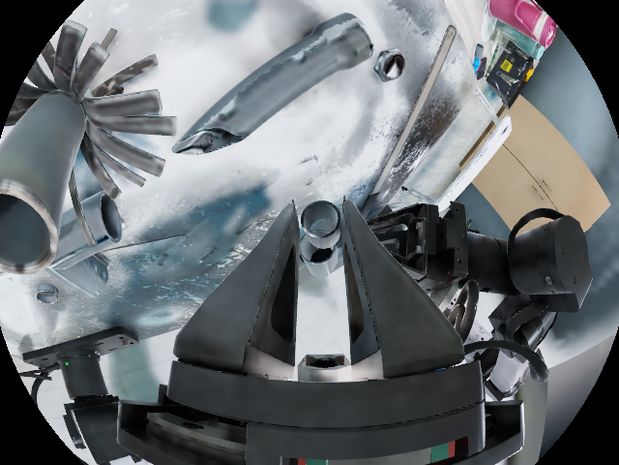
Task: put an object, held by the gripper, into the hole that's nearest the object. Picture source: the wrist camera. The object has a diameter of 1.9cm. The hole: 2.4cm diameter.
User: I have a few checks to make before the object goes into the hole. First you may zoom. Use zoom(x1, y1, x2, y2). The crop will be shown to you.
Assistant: zoom(290, 180, 400, 290)
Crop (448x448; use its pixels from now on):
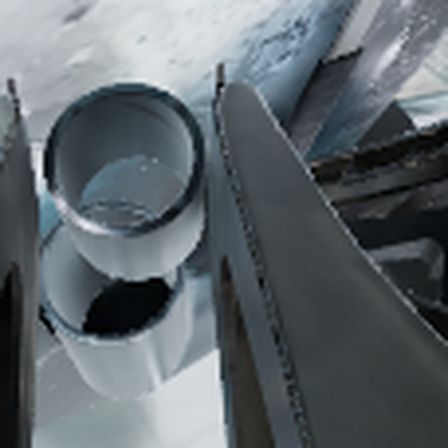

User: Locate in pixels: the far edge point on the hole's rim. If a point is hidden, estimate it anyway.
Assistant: [95, 210]

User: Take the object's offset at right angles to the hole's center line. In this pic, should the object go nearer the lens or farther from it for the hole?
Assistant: Farther

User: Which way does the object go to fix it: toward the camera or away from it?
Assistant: Away from the camera, 7 mm.

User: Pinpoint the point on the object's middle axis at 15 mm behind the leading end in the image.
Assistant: [128, 180]

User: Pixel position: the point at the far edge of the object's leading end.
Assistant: [120, 151]

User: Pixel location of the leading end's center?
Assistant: [136, 214]

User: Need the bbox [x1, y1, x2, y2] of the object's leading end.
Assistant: [70, 149, 204, 280]

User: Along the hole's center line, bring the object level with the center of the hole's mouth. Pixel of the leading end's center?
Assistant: [152, 296]

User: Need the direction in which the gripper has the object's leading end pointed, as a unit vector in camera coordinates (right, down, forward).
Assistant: [0.13, 0.27, 0.95]

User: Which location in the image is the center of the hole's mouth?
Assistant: [109, 270]

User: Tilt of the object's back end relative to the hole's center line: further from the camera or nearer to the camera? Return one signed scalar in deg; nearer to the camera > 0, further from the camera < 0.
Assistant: 7
